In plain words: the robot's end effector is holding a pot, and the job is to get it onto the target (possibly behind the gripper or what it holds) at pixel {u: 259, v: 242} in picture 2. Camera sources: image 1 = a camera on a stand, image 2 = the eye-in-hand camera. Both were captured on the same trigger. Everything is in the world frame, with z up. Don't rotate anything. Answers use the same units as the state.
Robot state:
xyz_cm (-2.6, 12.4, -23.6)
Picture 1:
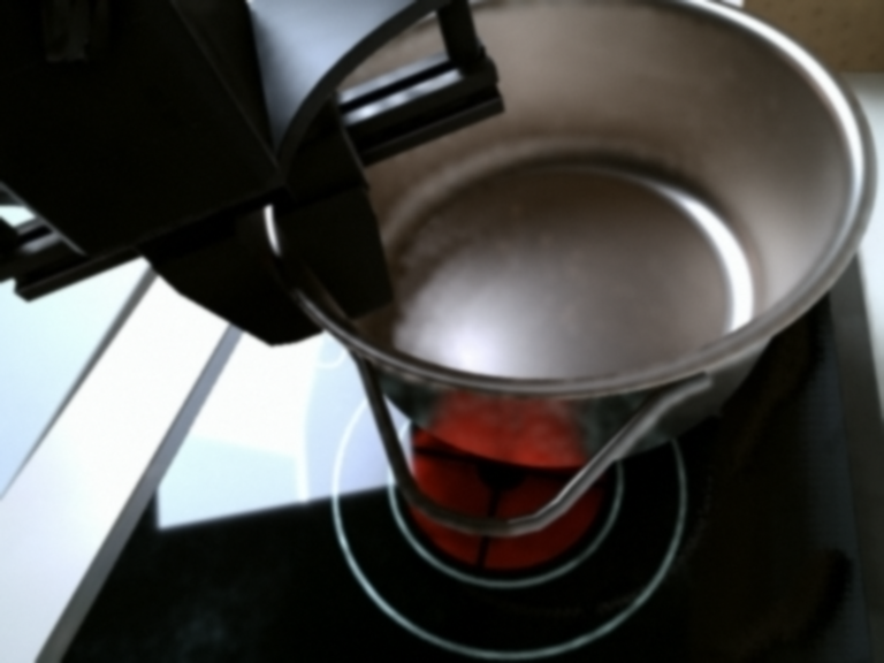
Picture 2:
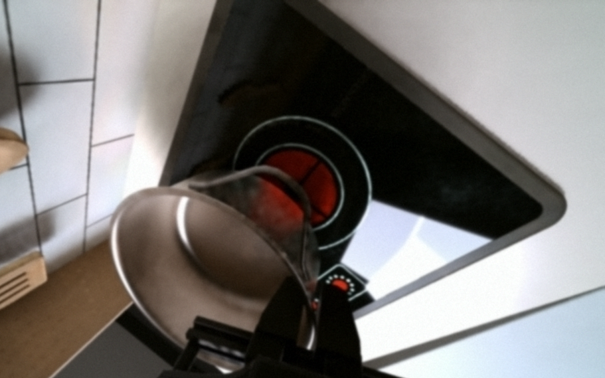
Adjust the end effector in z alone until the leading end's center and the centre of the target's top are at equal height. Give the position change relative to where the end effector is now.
(0.0, 0.0, -2.1)
